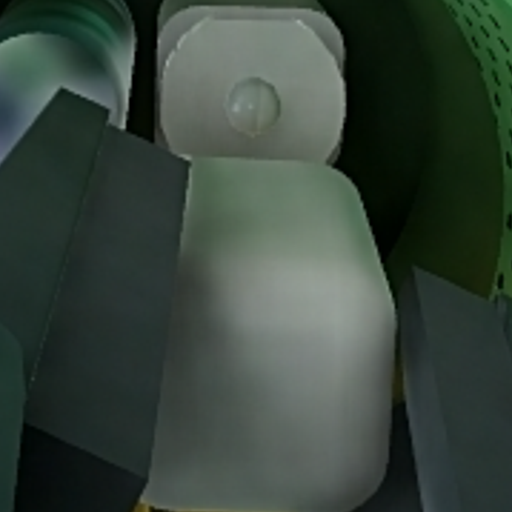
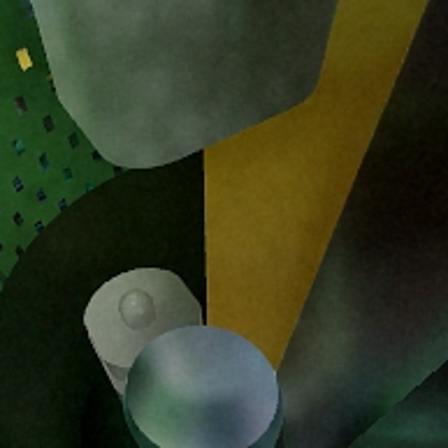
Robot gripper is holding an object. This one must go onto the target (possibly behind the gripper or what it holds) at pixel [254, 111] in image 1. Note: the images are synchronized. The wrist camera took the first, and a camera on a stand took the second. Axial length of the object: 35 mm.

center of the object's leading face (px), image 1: (243,265)
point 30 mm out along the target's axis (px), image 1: (269,164)
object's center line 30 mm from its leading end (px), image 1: (250,374)
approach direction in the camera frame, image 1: [-0.02, -0.01, 1.00]
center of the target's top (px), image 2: (133,296)
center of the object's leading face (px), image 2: (172,85)
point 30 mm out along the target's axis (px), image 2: (82,128)
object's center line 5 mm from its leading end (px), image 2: (169,27)
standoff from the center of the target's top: 31 mm
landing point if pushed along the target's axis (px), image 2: (190,279)
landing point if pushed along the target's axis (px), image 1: (232,195)
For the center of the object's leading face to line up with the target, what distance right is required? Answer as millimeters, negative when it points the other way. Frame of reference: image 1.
2
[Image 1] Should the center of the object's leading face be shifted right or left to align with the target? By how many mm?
right, 2 mm
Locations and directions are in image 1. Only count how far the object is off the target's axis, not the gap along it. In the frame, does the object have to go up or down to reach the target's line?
It has to go up in the frame.
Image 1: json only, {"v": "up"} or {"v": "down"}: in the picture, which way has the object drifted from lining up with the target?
{"v": "down"}
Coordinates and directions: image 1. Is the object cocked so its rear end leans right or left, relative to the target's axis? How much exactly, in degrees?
left, 1.2°
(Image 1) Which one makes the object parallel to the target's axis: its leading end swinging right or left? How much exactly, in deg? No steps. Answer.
left, 1.2°
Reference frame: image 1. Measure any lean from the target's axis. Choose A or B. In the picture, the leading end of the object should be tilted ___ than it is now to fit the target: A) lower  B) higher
A
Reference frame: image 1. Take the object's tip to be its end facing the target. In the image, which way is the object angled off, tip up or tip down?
Tip up
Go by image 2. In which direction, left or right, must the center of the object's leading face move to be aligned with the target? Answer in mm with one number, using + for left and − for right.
9
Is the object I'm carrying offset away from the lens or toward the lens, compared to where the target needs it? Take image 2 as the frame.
It's offset away from the lens.
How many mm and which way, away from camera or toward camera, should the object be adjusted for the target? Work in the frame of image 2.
1 mm toward the camera.
